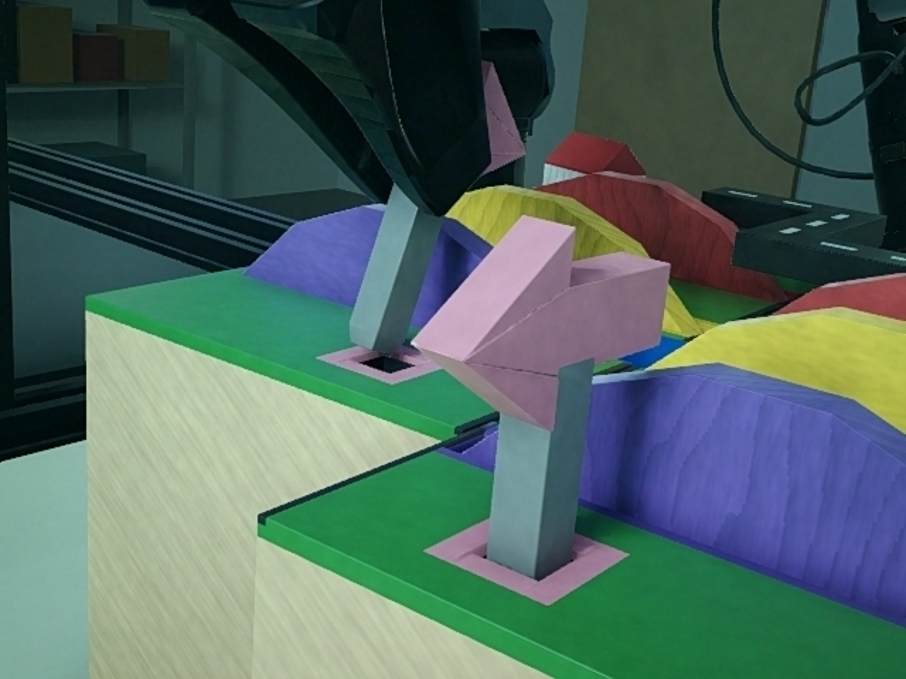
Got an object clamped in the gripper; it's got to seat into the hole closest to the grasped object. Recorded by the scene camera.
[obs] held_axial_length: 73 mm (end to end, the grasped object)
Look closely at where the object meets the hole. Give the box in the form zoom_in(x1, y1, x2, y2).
zoom_in(280, 180, 490, 390)
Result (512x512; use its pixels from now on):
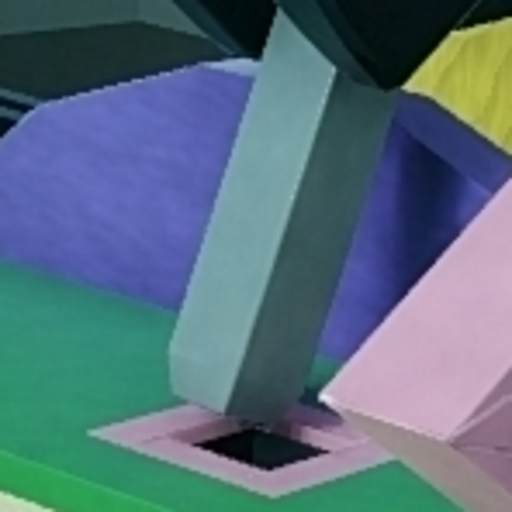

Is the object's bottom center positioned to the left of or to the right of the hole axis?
Left

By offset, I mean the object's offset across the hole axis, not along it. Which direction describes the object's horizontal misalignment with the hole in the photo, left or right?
Left

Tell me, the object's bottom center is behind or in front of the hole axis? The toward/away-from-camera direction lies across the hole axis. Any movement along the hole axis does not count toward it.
Behind

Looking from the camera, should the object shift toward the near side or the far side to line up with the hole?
Near side

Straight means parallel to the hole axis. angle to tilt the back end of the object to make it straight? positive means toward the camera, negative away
+13°

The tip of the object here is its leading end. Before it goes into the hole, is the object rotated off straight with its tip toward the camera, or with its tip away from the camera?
It's rotated with its tip toward the camera.

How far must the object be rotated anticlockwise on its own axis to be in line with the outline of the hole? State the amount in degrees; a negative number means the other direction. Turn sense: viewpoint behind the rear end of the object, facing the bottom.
5

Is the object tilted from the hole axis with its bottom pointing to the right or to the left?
Left

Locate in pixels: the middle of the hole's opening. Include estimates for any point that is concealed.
(261, 439)

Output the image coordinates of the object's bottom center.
(223, 411)

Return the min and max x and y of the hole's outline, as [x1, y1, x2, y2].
[169, 411, 352, 468]

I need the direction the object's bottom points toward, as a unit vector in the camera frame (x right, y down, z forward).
[-0.31, 0.95, 0.05]

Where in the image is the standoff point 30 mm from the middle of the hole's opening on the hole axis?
(281, 136)

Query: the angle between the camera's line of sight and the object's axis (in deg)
85

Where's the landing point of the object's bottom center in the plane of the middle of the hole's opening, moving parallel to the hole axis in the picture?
(222, 428)
